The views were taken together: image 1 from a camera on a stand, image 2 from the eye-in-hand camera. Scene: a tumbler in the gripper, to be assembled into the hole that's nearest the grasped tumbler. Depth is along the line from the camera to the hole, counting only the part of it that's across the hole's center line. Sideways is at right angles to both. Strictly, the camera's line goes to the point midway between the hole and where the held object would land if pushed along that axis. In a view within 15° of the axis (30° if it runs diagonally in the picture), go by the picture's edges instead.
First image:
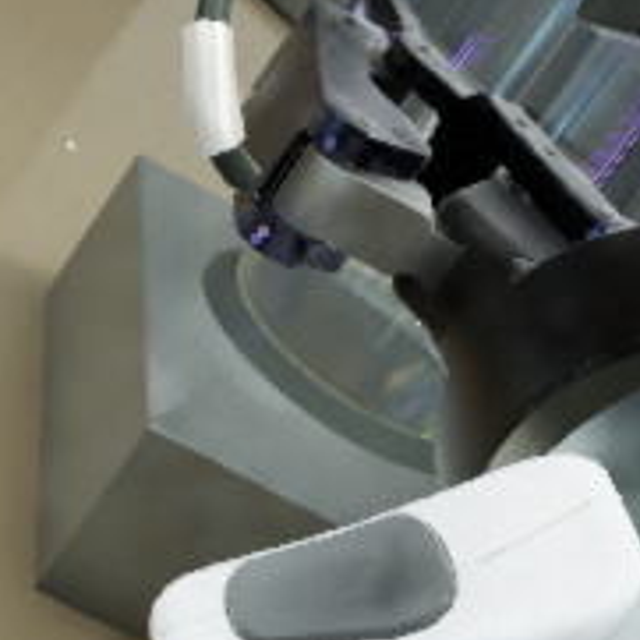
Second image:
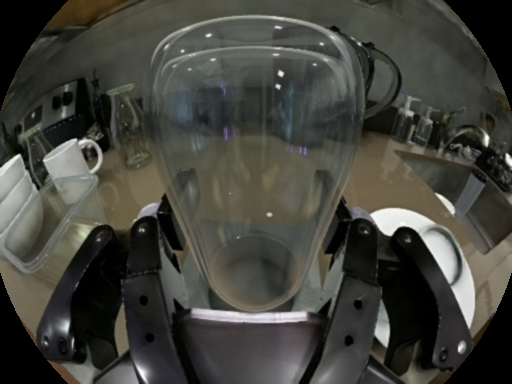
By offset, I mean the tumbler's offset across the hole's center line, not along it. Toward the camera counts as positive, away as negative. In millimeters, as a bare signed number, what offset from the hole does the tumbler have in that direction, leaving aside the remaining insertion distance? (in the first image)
-5.5
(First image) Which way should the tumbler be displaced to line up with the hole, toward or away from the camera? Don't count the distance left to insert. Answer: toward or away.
toward
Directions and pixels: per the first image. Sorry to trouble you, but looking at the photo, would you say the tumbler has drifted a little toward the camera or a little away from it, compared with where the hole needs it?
away
